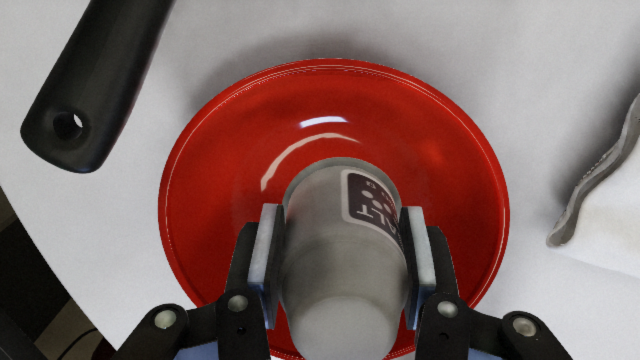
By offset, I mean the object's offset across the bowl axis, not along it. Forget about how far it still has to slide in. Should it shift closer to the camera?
No

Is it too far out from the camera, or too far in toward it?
Too far in toward the camera, 26 mm.

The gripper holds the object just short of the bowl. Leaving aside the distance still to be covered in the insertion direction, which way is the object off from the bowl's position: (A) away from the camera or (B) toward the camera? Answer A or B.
B

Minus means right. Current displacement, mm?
-4 mm
